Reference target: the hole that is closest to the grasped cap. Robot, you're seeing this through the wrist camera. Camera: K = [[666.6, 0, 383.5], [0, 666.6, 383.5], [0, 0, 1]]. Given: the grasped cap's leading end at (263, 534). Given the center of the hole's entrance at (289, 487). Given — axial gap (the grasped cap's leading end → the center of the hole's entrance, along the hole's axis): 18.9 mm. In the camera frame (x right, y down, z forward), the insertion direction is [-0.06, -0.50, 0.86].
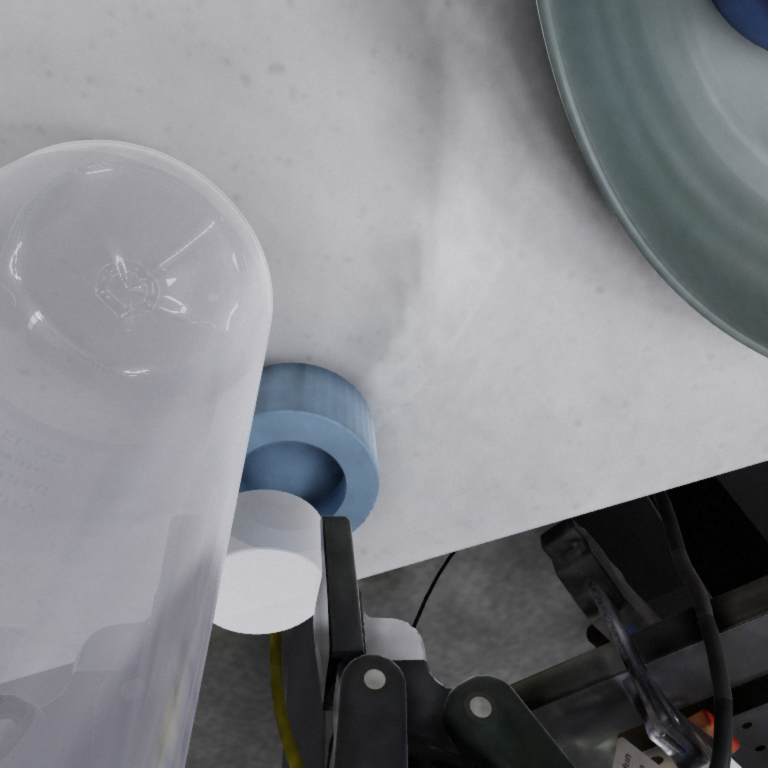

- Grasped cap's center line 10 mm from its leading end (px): (261, 567)
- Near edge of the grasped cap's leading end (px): (267, 489)
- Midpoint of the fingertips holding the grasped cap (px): (262, 542)
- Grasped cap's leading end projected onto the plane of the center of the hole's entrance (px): (269, 485)

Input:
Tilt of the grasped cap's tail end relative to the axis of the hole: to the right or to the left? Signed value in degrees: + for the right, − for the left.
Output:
4

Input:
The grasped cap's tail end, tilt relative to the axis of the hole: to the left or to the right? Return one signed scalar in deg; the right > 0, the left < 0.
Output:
4

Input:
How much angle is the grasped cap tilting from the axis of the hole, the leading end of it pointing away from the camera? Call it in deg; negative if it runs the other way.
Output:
-4

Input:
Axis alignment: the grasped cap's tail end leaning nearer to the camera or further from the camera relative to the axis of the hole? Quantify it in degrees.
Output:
Further, 4°
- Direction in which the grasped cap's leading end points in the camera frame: [-0.12, -0.57, 0.82]
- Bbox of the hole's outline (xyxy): [231, 440, 346, 530]

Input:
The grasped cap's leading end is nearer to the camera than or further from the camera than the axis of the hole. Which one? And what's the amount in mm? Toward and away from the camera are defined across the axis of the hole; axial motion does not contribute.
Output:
0 mm
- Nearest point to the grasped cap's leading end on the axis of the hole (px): (285, 536)
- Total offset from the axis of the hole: 5 mm
